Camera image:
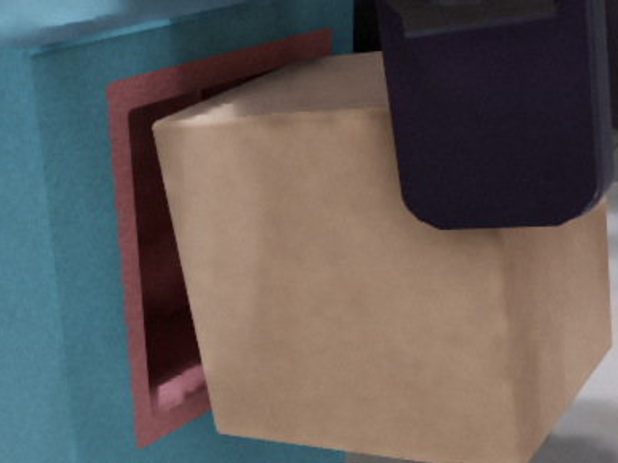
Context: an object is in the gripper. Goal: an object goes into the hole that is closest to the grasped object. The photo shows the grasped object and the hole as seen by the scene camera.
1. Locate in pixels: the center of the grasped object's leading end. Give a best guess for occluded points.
x=258, y=241
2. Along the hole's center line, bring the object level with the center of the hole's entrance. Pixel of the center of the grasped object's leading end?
x=227, y=232
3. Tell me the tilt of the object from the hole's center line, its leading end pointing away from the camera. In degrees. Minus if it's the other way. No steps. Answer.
-3
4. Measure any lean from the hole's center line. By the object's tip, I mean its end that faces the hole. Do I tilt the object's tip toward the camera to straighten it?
No.
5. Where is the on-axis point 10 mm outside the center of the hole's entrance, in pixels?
x=281, y=248
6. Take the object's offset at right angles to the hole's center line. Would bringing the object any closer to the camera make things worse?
Yes
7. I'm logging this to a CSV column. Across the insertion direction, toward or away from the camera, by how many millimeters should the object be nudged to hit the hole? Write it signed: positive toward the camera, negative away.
-2
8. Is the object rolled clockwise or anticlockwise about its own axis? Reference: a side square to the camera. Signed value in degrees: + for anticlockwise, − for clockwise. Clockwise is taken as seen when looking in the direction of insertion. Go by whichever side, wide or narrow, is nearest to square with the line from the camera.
20
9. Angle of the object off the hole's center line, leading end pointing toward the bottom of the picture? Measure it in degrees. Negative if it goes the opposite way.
12
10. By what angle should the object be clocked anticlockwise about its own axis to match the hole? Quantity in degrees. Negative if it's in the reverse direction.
-2
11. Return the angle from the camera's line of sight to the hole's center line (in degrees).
51
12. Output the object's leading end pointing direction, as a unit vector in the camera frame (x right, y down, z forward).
[-0.81, -0.09, 0.58]
